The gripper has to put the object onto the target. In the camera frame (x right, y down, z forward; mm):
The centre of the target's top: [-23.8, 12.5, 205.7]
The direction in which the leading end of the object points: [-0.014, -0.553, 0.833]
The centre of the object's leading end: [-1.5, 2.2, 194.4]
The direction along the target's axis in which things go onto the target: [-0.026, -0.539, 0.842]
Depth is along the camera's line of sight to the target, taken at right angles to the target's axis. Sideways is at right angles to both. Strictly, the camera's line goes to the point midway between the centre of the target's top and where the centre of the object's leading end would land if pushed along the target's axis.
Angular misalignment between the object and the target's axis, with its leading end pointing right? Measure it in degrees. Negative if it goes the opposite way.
1
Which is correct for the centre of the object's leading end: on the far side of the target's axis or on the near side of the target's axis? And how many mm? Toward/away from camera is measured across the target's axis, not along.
near side, 16 mm
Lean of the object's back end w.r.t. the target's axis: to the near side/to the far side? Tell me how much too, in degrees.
far side, 1 degree
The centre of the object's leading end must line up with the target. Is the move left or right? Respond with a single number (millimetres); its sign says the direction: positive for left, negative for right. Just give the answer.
21
